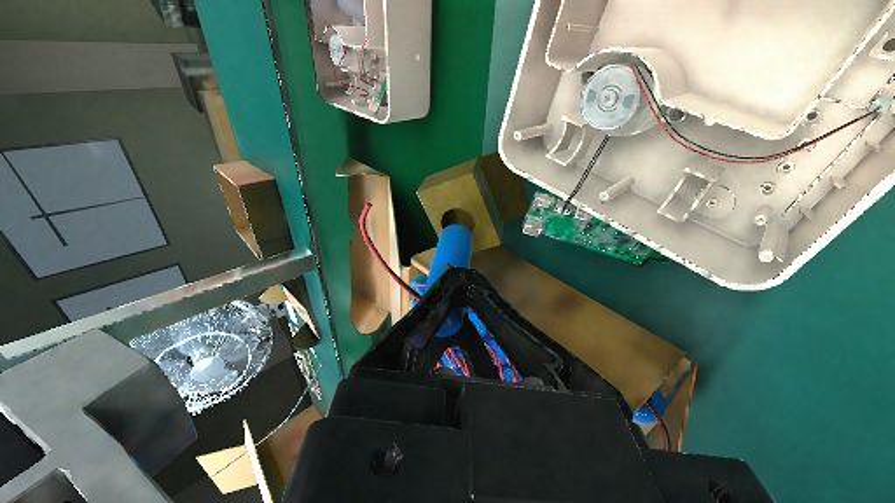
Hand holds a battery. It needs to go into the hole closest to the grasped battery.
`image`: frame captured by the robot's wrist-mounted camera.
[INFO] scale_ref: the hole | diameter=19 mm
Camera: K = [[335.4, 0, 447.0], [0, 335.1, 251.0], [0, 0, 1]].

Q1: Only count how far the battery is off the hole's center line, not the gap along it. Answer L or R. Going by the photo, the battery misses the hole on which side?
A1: R
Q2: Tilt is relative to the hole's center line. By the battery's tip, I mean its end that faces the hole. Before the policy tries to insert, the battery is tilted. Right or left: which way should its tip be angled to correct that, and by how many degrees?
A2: Right, 2.8 degrees
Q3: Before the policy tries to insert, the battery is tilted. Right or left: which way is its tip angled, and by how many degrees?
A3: Left, 2.8 degrees
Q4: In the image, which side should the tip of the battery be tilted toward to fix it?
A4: Right
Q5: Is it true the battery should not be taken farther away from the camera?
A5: Yes
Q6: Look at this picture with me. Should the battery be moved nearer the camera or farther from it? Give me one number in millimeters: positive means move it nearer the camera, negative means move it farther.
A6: +5.5 mm
